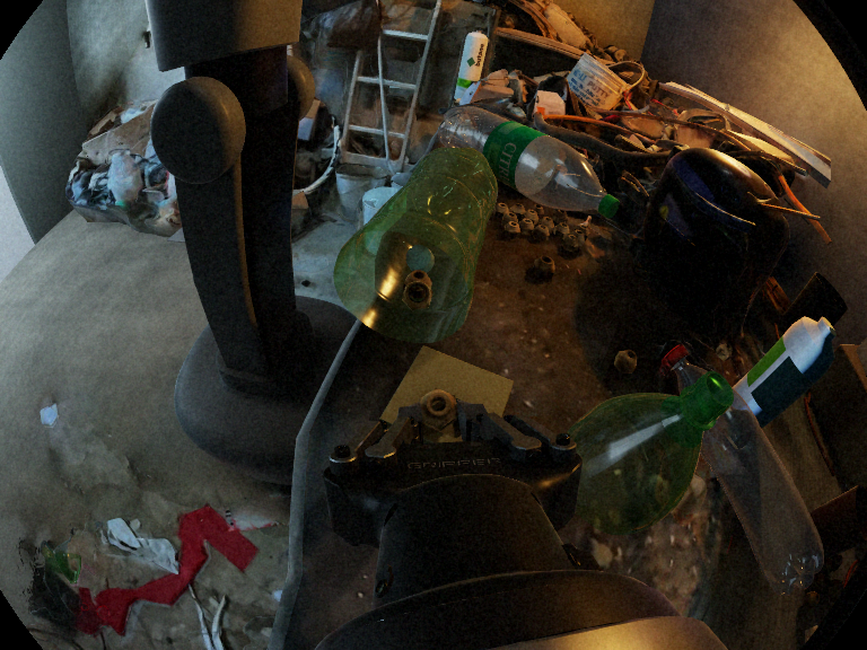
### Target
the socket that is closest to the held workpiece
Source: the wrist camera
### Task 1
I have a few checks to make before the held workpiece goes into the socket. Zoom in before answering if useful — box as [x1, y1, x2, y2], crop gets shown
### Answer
[380, 340, 520, 480]
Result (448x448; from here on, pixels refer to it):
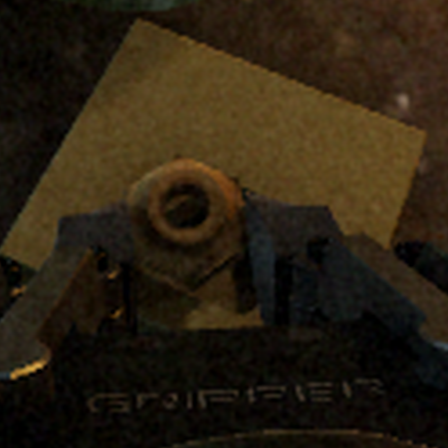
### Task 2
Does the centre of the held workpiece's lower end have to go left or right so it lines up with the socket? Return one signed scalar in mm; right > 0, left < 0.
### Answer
10.5
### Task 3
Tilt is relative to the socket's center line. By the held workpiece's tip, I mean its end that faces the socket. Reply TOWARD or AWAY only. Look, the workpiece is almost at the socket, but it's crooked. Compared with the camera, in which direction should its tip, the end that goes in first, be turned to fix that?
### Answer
TOWARD
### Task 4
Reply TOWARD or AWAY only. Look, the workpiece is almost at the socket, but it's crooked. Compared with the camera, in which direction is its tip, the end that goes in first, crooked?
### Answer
AWAY
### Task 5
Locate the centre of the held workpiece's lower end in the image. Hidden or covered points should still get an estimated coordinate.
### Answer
[184, 231]
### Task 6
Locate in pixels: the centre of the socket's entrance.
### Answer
[231, 245]
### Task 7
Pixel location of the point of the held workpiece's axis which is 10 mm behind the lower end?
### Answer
[185, 218]
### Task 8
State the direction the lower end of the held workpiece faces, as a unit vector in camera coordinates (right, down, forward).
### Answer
[-0.02, 0.50, 0.86]
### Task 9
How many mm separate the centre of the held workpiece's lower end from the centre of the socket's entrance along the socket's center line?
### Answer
3.4 mm
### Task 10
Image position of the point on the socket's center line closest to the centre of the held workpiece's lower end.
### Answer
[233, 238]
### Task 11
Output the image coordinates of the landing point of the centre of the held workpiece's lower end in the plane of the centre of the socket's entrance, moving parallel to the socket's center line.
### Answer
[182, 238]
